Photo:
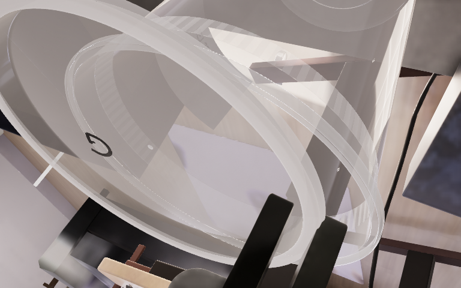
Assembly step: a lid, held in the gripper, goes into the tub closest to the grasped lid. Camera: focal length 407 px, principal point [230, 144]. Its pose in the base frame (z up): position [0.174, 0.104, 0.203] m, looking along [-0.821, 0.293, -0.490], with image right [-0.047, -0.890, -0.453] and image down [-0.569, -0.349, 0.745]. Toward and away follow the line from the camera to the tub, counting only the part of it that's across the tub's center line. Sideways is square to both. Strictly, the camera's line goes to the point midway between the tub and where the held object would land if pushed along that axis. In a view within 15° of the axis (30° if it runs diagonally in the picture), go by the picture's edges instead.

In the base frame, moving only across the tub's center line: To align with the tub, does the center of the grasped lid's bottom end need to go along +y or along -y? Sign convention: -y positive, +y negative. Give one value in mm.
16.1
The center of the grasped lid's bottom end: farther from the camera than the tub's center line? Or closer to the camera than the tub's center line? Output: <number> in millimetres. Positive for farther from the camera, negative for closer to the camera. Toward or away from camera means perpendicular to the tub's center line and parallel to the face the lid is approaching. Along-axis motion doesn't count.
-9.3
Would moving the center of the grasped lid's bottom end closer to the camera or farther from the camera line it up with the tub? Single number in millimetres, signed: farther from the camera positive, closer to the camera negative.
9.3
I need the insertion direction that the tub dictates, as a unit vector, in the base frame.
[0.00, 0.00, -1.00]
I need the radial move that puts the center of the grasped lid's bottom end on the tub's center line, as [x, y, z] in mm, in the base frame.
[-17.6, -16.1, 0.0]
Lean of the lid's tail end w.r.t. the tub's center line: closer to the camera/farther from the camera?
Closer
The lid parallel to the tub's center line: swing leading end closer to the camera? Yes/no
Yes
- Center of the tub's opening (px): [209, 176]
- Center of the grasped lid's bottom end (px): [151, 146]
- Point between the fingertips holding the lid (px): [303, 224]
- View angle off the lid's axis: 64°
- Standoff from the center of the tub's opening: 6.3 mm
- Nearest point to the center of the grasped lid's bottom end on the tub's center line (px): [200, 191]
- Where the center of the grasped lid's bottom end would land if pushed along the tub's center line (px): [161, 131]
